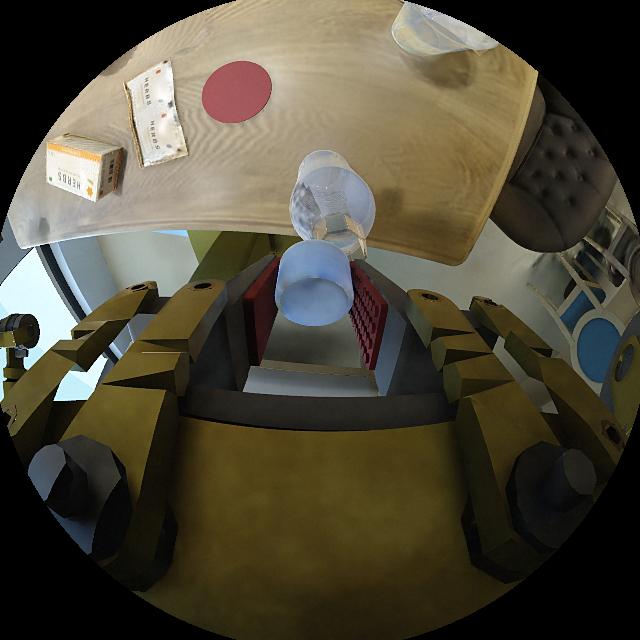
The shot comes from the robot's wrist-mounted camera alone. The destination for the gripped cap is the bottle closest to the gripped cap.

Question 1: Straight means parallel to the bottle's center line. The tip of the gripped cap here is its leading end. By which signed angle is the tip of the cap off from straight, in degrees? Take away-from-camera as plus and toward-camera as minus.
-3°
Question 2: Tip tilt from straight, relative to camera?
3° toward the camera.
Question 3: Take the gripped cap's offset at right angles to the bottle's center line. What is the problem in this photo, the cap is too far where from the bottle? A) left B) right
A
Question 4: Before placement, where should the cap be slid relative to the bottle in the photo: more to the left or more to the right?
It should be slid more to the right.
